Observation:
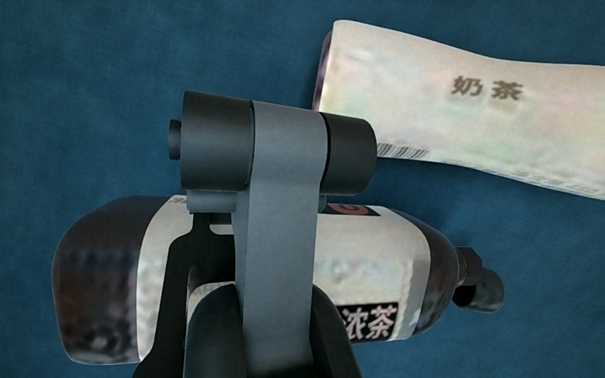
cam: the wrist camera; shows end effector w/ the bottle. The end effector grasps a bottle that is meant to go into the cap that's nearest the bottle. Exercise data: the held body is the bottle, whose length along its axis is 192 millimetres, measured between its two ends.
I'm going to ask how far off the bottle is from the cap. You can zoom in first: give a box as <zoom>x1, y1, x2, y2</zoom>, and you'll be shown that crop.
<zoom>310, 150, 510, 350</zoom>
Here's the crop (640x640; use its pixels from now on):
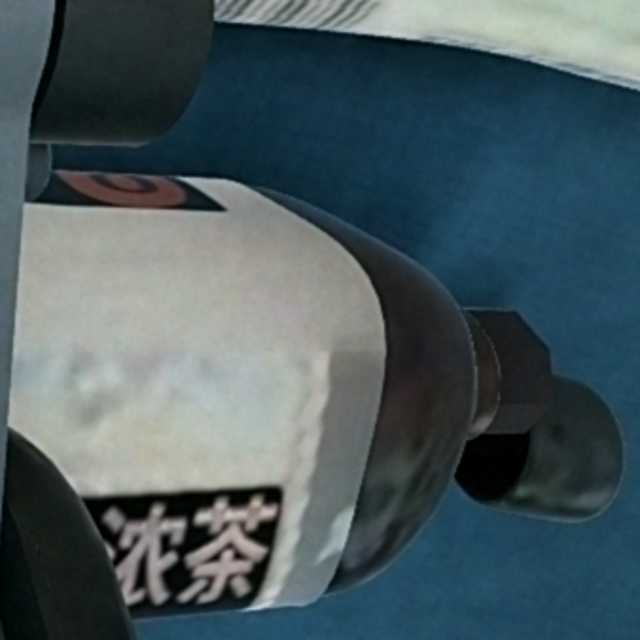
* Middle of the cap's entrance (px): (484, 429)
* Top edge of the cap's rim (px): (489, 365)
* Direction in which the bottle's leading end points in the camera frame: [0.97, 0.06, 0.24]
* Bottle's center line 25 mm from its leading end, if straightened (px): (368, 339)
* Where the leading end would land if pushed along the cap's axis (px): (523, 372)
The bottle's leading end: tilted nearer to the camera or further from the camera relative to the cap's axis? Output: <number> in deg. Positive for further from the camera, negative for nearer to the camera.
12
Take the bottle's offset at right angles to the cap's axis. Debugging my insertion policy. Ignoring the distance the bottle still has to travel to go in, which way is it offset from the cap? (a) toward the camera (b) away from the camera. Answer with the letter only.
a
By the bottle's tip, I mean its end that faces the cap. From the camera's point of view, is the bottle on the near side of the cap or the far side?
The near side.
